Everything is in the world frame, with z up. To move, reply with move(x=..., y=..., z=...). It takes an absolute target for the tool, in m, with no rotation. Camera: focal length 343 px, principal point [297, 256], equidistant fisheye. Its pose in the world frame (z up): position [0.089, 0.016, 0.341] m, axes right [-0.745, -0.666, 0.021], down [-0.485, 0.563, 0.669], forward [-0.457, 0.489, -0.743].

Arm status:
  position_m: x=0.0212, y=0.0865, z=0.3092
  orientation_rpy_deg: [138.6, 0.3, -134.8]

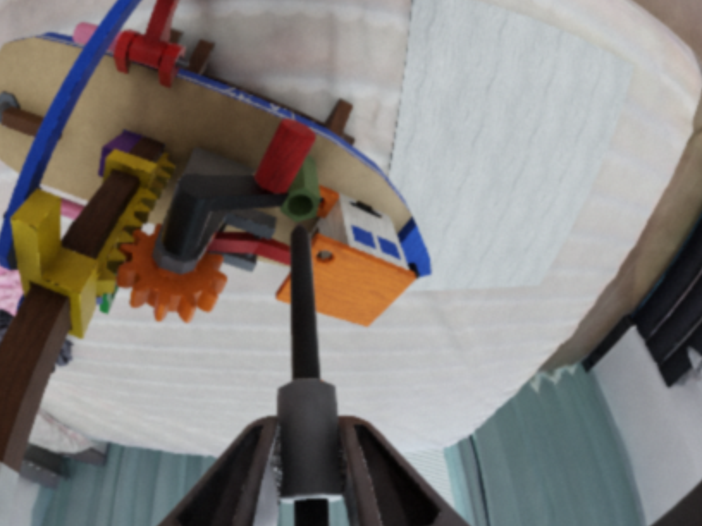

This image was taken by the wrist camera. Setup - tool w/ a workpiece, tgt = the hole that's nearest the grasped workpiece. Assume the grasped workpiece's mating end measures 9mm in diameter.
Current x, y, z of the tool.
x=0.0212, y=0.0865, z=0.3092
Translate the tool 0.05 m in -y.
move(x=0.0212, y=0.0365, z=0.3092)
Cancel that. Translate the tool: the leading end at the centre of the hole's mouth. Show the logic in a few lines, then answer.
Now at x=0.0212, y=0.0865, z=0.3092
Move by x=-0.0059, y=0.0050, z=-0.0295
x: 0.0212 - 0.0059 = 0.0153
y: 0.0865 + 0.0050 = 0.0915
z: 0.3092 - 0.0295 = 0.2797
So: move(x=0.0153, y=0.0915, z=0.2797)
